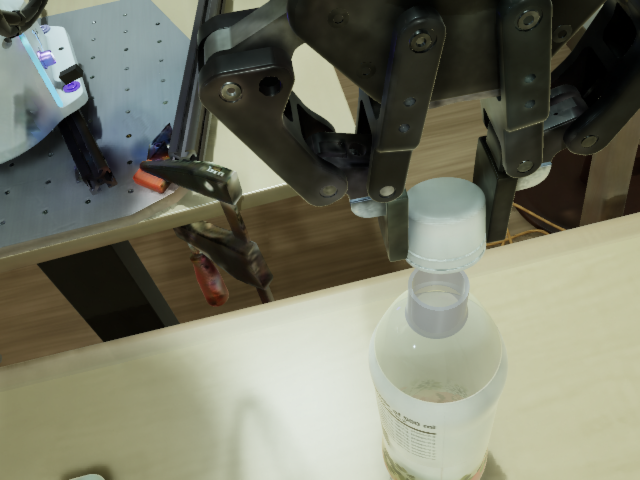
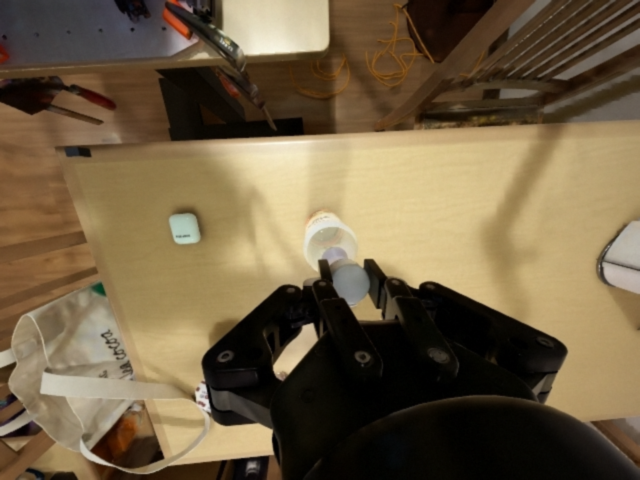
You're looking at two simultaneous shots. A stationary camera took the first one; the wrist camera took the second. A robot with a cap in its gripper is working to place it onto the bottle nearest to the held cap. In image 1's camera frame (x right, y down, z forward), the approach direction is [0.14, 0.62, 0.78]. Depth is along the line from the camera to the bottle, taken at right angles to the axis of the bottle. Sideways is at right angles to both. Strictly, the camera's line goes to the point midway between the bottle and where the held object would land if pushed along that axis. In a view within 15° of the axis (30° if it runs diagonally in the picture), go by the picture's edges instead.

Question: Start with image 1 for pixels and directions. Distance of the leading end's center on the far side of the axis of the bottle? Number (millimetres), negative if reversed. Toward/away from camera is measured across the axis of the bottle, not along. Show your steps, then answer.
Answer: Image 1: leading end at (443, 247), bottle at (438, 284)
Image 2: leading end at (343, 277), bottle at (338, 268)
Let g be the gap along the axis, d the offset away from image 1's camera, and s the offset to the right in image 1
s ≈ 1.3 mm
In image 1 it looks 13.9 mm out along the axis: 0.56 g + 0.83 d = 13.9
In image 2 it looks 8.4 mm out along the axis: 0.41 g - 0.74 d + 0.54 s = 8.4
Solving: g = 22.1 mm, d = 1.8 mm
Answer: 1.8
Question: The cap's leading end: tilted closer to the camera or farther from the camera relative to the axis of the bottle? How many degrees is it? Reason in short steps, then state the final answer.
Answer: If it were straight, the cap would be seen about 37° from end-on
It's seen about 51° from end-on
Its tail end leans 51 - 37 = 14° farther from the camera, so its leading end points closer to the camera
Answer: closer, 14°
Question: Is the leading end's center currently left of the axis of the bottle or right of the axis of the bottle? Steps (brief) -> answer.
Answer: Leading end at (443, 247), bottle at (438, 284)
Gap along the axis ≈ 22.2 mm
Pushed straight on, it lands at (442, 280)
Its miss has a component of 3.3 px right
Scale that way ≈ 2.49 px/mm
Offset = 3.3 / 2.49 = 1.3 mm
Answer: right
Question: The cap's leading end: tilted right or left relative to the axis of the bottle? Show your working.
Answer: Leading end at (443, 247)
20 mm back along its center line: (441, 204)
If it were straight, that would be at (444, 213)
The difference has a component of 3.8 px left
At about 2.85 px/mm, that's 3.8 / 2.85 = 1.3 mm
Its tail end leans asin(1.3 / 20) = 4° that way, so its leading end points right
Answer: right
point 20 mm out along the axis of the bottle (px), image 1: (439, 255)
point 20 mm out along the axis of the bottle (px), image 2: (341, 277)
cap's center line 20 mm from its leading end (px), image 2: (348, 282)
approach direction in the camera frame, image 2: [-0.06, -0.26, 0.96]
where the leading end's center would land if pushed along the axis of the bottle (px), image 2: (339, 266)
